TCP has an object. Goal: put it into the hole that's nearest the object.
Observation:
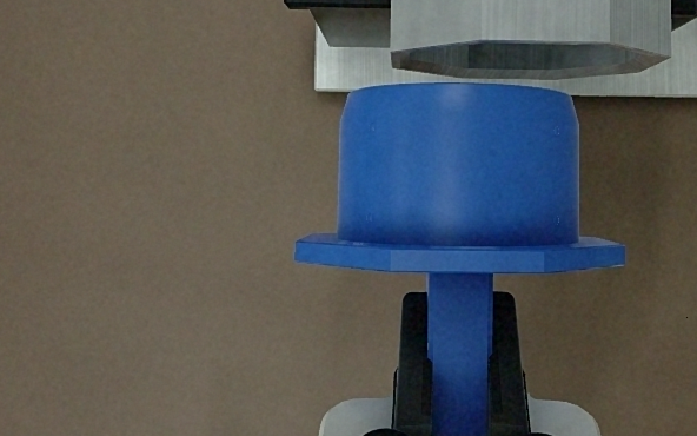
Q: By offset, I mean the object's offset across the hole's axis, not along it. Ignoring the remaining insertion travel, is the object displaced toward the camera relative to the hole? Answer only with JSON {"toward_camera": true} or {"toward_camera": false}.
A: {"toward_camera": true}
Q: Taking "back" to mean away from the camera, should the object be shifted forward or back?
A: back
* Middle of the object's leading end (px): (459, 96)
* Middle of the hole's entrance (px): (524, 63)
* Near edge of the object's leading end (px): (455, 82)
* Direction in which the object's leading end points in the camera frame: [0.01, -1.00, 0.09]
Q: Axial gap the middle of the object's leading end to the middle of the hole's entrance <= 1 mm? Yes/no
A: No
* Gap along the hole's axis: 0.84 cm
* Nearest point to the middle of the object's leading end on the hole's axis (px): (523, 101)
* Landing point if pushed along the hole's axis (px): (460, 55)
